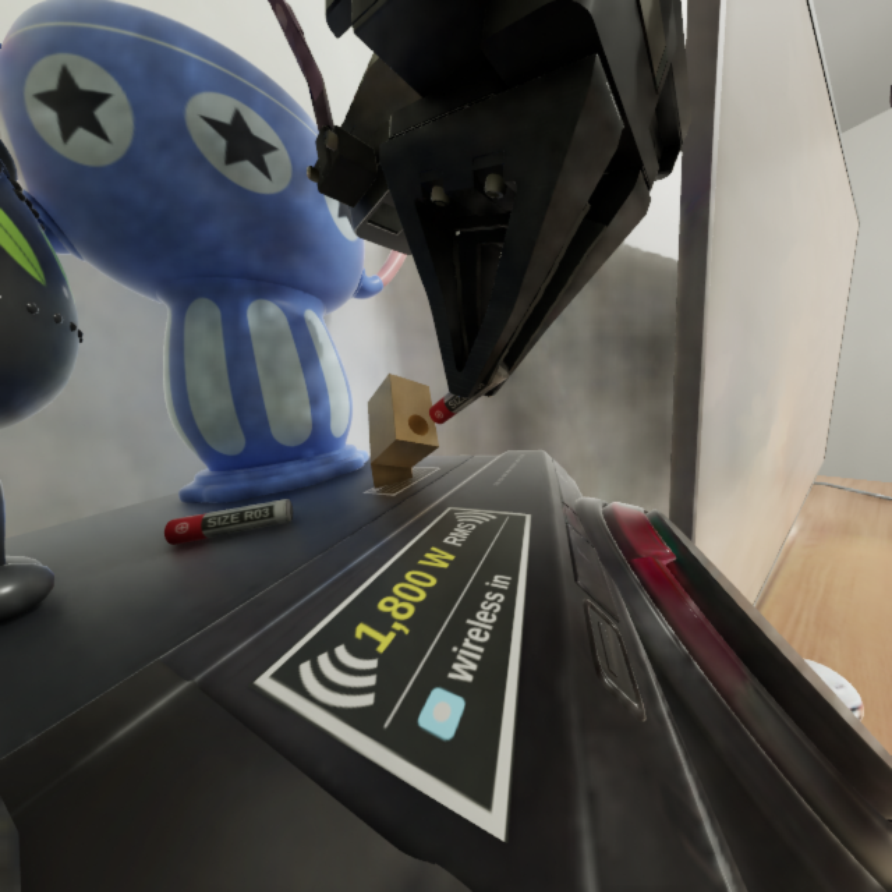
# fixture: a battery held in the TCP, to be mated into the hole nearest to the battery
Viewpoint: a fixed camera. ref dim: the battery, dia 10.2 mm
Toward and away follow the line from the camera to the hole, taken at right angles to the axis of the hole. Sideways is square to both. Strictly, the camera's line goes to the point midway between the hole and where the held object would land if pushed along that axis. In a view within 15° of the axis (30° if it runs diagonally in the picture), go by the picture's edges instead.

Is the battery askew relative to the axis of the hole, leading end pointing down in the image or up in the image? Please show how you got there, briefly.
Leading end at x=435, y=416
30 mm back along its center line: x=475, y=385
If it were straight, that would be at x=474, y=381
The difference has a component of 3.6 px down in the image
At about 2.33 px/mm, that's 3.6 / 2.33 = 1.5 mm
Its back end leans asin(1.5 / 30) = 3° that way, so its leading end points up in the image
So: up

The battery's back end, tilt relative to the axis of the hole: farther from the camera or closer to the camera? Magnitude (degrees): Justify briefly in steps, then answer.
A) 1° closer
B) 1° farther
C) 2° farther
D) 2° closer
Leading end at x=435, y=416
30 mm back along its center line: x=475, y=385
If it were straight, that would be at x=474, y=381
The difference has a component of 1.4 px closer to the camera
At about 1.21 px/mm, that's 1.4 / 1.21 = 1.2 mm
Its back end leans asin(1.2 / 30) = 2° that way, so its leading end points farther from the camera
So: D

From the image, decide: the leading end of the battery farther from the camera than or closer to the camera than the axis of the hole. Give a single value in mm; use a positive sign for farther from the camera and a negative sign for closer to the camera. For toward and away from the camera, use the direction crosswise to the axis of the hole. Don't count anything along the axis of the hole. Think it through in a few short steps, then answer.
Leading end at x=435, y=416, hole at x=418, y=424
Gap along the axis ≈ 11.9 mm
Pushed straight in, it lands at x=422, y=427
Its miss has a component of 1.4 px farther from the camera
Scale that way ≈ 1.31 px/mm
Offset = 1.4 / 1.31 = 1.1 mm
So: 1.1
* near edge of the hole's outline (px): x=412, y=430
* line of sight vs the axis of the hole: 45°
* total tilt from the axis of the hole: 4°
